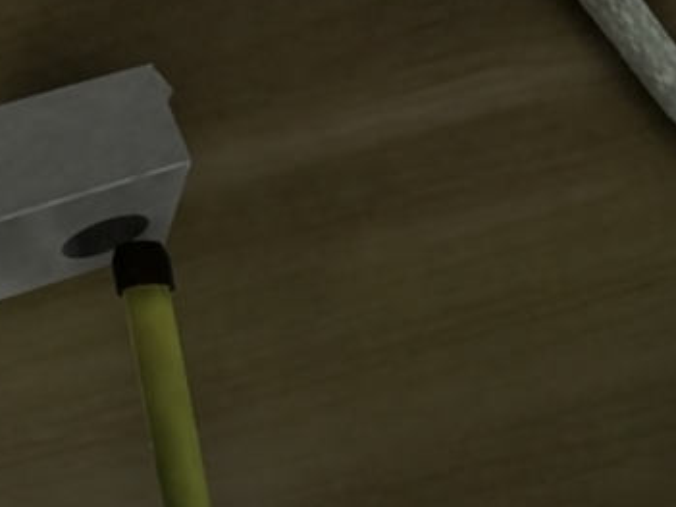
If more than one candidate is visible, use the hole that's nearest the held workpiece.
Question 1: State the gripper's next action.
Tilt the held workpiece's rear end 15.5 degrees to the right, pivoting on its leading end. Shift the held workpiece 5 mm to the left and 3 mm nearer to the camera. Then slide it straight in.
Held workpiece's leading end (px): [138, 247]
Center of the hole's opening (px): [105, 237]
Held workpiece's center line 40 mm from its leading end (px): [158, 455]
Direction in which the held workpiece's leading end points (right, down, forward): [-0.10, -0.96, 0.27]
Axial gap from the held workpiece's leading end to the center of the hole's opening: 3 mm
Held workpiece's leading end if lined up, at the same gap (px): [111, 252]
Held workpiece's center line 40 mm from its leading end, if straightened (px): [214, 441]
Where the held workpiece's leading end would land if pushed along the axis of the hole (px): [132, 232]
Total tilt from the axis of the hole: 15.5 degrees
